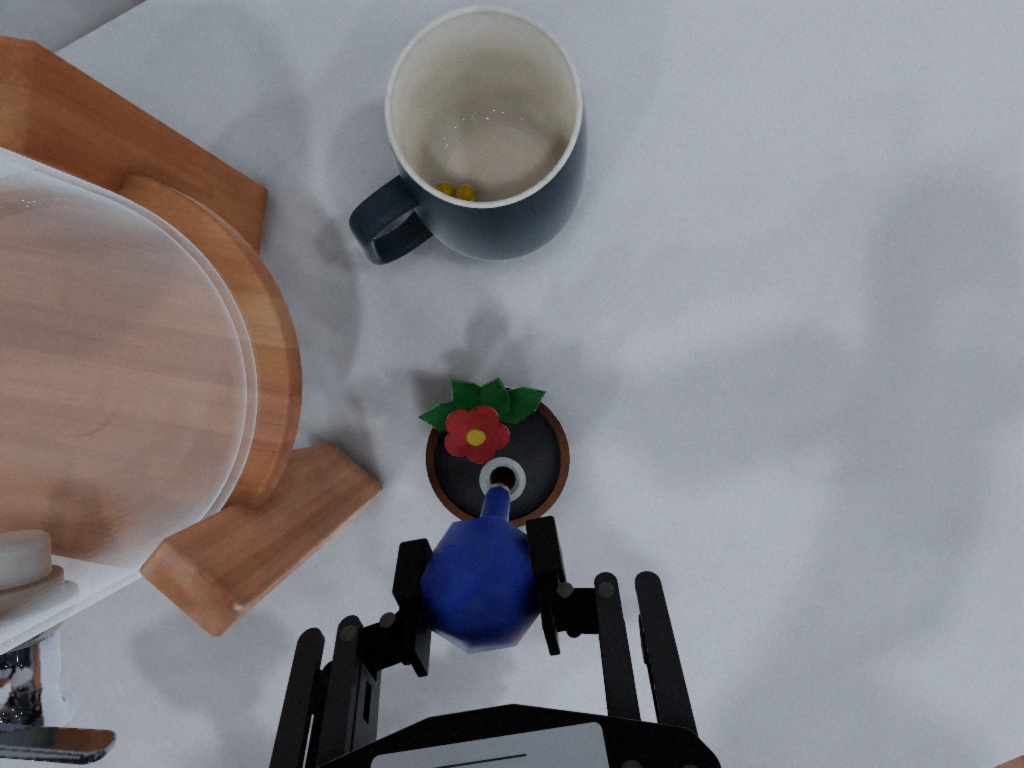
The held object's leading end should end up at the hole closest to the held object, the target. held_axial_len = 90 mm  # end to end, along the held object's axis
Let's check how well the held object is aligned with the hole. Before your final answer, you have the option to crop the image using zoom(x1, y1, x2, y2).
zoom(440, 430, 540, 530)
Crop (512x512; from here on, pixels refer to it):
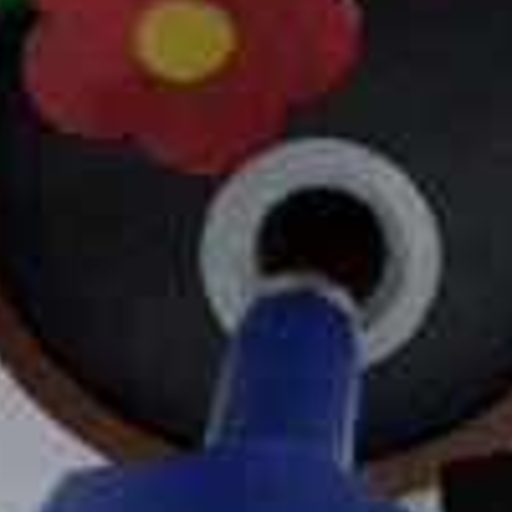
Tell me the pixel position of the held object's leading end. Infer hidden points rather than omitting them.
(300, 320)
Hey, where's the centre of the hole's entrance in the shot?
(319, 257)
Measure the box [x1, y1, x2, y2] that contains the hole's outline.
[238, 176, 401, 338]
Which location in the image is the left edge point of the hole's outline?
(237, 256)
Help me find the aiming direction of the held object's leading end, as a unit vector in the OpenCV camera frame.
[0.04, -0.14, 0.99]
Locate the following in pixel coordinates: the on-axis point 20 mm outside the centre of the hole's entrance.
(305, 311)
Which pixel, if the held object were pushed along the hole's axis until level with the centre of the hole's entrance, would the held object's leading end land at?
(317, 256)
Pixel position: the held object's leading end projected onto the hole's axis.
(303, 321)
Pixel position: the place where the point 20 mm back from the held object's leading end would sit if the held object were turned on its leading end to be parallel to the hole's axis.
(283, 387)
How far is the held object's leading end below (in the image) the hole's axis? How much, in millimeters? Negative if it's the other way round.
-0.1
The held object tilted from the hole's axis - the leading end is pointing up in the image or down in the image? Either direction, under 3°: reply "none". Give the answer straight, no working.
Up
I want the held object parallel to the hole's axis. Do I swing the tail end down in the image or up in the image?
Up
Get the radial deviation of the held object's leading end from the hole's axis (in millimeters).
0.2
